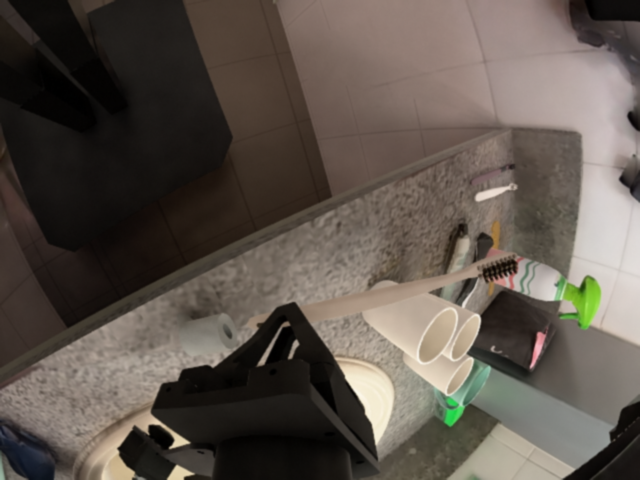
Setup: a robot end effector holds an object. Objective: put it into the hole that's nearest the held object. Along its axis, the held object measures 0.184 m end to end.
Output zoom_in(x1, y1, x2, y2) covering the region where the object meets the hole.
zoom_in(190, 290, 290, 390)
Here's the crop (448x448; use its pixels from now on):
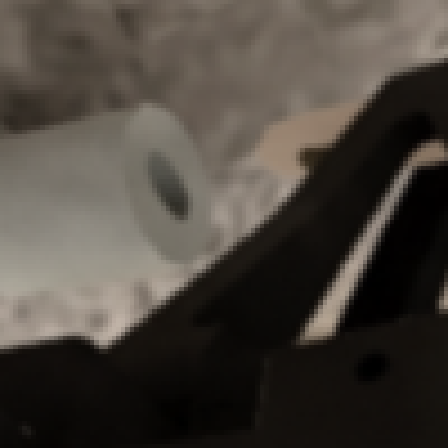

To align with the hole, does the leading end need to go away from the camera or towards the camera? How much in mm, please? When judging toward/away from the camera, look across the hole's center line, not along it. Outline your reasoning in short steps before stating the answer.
Leading end at x=264, y=154, hole at x=168, y=185
Gap along the axis ≈ 19.1 mm
Pushed straight in, it lands at x=165, y=176
Its miss has a component of 1.4 px towards the camera
Scale that way ≈ 2.9 px/mm
Offset = 1.4 / 2.9 = 0.5 mm
Answer: 0.5 mm away
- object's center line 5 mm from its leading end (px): x=289, y=150
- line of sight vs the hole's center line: 61°
